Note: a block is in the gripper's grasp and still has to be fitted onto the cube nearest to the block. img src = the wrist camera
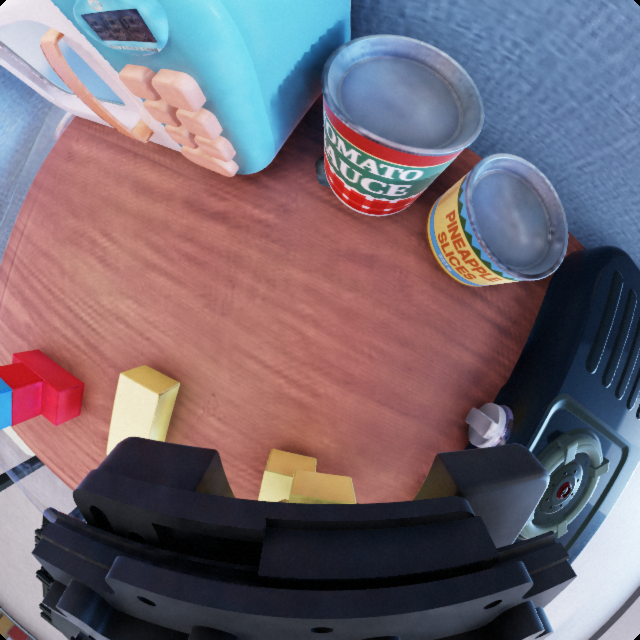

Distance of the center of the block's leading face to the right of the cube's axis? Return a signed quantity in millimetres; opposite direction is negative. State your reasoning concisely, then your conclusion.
Leading end at [318, 495], cube at [285, 497]
Gap along the axis ≈ 5.3 mm
Pushed straight on, it lands at [318, 490]
Its miss has a component of 32.7 px to the right
Scale that way ≈ 1.8 px/mm
Offset = 32.7 / 1.8 = 18.2 mm
=> 18.2

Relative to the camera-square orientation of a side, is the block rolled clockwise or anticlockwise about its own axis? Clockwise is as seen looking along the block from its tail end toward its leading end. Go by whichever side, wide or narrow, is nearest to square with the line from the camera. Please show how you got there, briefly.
Across its leading end, its midline runs from [290, 491] to [346, 499]
Square to the camera, that would run from [289, 494] to [346, 495]
So it's rolled about 9° clockwise
=> Clockwise

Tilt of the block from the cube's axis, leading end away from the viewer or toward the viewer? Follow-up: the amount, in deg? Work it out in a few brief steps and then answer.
If it were straight, the block would be seen about 35° from end-on
It's seen about 29° from end-on
Its tail end leans 35 - 29 = 6° toward the viewer, so its leading end points away from the viewer
=> Away, 6°

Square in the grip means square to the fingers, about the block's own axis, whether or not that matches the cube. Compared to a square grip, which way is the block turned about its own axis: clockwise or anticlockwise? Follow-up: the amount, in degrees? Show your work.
Across its leading end, its midline runs from [290, 491] to [346, 499]
Square in the fingers, that would run from [289, 494] to [346, 495]
So it's rolled about 8° clockwise
=> Clockwise, 8°

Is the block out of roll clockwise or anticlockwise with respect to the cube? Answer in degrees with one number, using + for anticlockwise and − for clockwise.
4

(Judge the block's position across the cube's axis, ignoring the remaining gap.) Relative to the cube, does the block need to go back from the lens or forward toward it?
Back from the lens, 6.8 mm.

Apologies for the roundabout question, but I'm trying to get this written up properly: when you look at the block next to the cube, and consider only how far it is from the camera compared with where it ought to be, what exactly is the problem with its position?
It's too close to the camera
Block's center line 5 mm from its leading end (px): [318, 499]
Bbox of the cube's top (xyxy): [255, 470, 316, 521]
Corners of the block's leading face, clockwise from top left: [293, 468], [351, 476], [341, 519], [286, 512]
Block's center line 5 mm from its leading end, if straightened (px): [318, 500]
